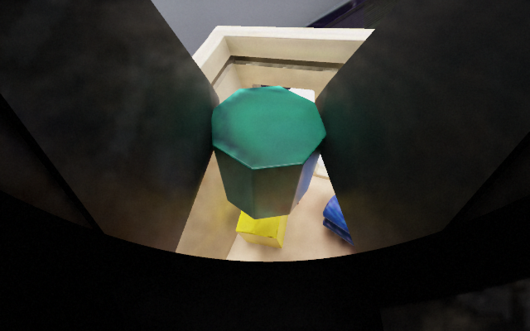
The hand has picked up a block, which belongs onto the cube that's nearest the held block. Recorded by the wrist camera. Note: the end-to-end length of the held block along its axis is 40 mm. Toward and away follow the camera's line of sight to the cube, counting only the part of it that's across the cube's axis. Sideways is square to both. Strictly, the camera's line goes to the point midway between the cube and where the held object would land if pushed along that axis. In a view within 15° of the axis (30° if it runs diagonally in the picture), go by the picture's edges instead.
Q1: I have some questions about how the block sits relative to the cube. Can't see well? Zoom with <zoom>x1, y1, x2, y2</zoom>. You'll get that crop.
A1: <zoom>180, 70, 420, 310</zoom>
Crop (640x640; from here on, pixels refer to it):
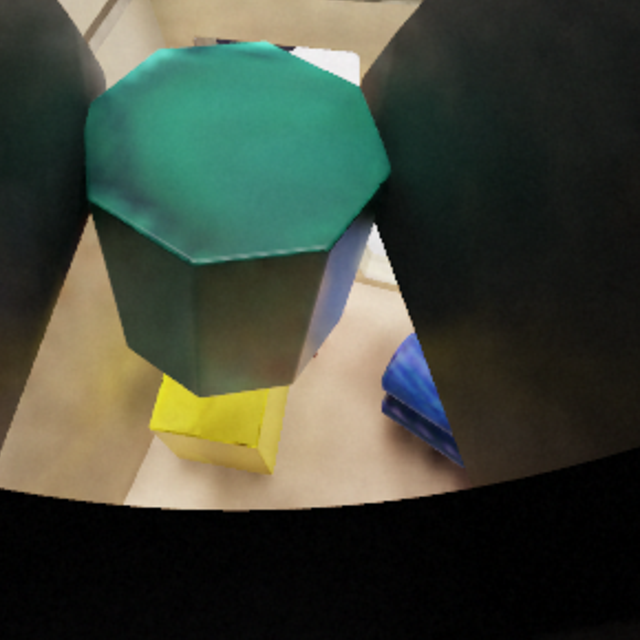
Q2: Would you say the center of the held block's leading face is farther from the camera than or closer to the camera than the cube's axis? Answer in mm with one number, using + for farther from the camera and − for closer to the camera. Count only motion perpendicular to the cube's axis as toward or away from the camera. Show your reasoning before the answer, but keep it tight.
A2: Bottom at (229, 295), cube at (214, 383)
Gap along the axis ≈ 59.3 mm
Pushed straight on, it lands at (275, 406)
Its miss has a component of 48.9 px closer to the camera
Scale that way ≈ 3.63 px/mm
Offset = 48.9 / 3.63 = 13.5 mm
Answer: -13.5
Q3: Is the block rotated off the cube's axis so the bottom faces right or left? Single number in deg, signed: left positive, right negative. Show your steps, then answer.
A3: Bottom at (229, 295)
30 mm back along its center line: (233, 186)
If it were straight, that would be at (186, 192)
The difference has a component of 43.6 px right
At about 7.15 px/mm, that's 43.6 / 7.15 = 6.1 mm
Its top leans asin(6.1 / 30) = 12° that way, so its bottom points left
Answer: 12
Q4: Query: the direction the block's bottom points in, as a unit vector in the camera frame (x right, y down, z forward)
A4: [-0.02, 0.56, 0.83]
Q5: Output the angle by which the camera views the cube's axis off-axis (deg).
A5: 25
